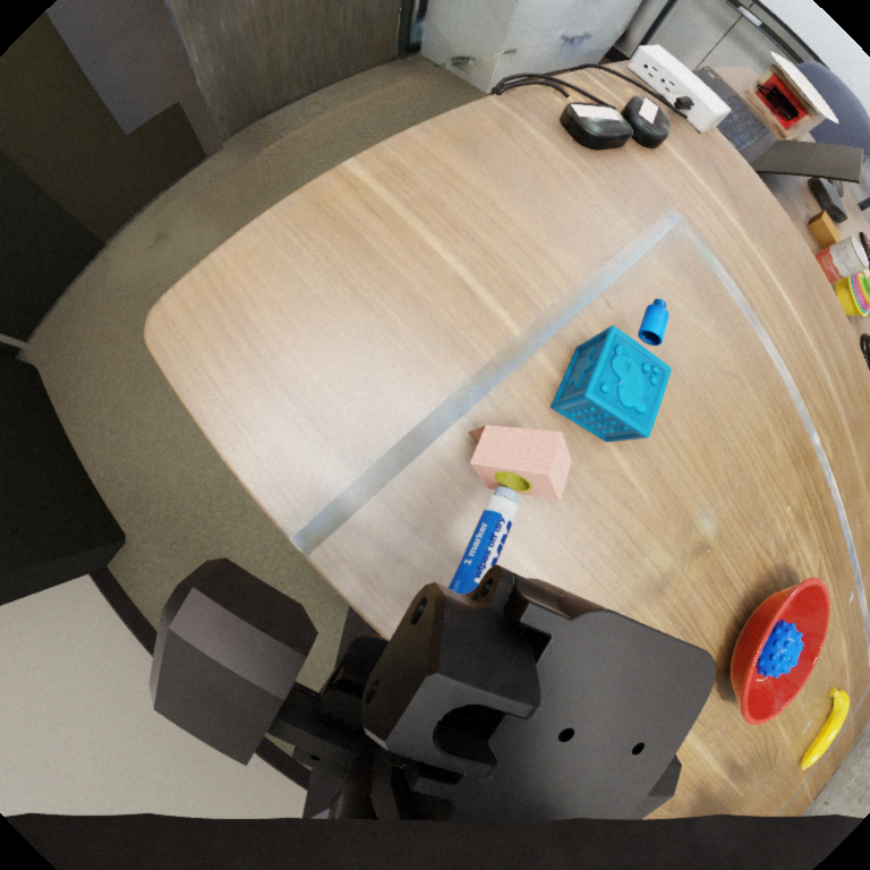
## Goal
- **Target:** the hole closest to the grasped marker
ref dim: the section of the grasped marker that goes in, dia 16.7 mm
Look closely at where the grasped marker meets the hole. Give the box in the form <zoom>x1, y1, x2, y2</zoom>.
<zoom>430, 450, 580, 600</zoom>
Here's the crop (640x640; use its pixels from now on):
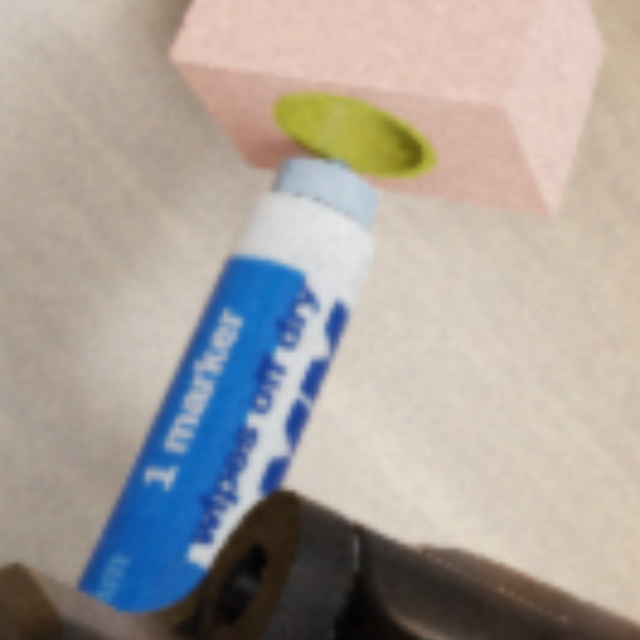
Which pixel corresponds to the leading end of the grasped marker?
(340, 159)
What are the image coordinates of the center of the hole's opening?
(353, 136)
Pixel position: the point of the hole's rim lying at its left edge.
(284, 111)
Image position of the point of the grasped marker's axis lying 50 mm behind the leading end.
(184, 526)
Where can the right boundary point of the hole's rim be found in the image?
(423, 161)
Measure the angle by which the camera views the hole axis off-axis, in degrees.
67°
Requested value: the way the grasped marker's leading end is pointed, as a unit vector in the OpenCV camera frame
[0.42, -0.80, 0.43]
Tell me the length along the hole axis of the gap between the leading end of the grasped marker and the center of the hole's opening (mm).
3 mm
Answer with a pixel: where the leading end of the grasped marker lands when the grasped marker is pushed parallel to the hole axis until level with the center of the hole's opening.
(347, 140)
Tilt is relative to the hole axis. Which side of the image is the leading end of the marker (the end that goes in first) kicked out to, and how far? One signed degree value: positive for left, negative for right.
-2°
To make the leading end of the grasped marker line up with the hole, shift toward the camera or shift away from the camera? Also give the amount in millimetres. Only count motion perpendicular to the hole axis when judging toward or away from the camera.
toward, 2 mm
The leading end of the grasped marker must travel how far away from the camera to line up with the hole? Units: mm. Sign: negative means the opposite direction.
-2
